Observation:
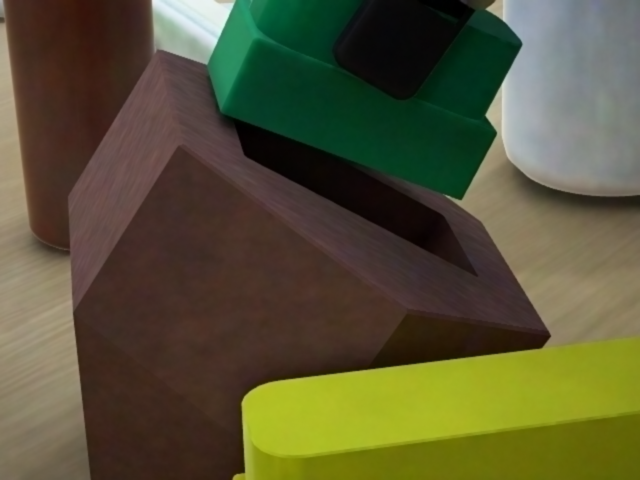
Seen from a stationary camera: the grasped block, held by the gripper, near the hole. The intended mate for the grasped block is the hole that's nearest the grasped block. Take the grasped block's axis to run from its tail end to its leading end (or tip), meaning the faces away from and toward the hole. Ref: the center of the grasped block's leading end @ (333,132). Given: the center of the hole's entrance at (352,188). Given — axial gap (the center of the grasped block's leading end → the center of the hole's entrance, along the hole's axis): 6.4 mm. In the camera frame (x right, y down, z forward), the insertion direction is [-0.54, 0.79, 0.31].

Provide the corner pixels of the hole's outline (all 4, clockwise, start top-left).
(226,99), (443,215), (479,278), (244,156)
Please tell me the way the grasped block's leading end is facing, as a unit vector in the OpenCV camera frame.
[-0.42, 0.83, 0.36]
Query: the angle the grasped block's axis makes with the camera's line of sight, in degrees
73°
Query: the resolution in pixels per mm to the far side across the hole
1.1
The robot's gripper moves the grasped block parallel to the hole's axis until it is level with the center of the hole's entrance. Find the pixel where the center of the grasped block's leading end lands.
(319,153)
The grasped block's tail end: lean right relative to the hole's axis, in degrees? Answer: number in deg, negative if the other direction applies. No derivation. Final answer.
-7
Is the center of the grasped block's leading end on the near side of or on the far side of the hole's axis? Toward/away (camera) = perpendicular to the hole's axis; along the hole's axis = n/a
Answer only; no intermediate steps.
far side
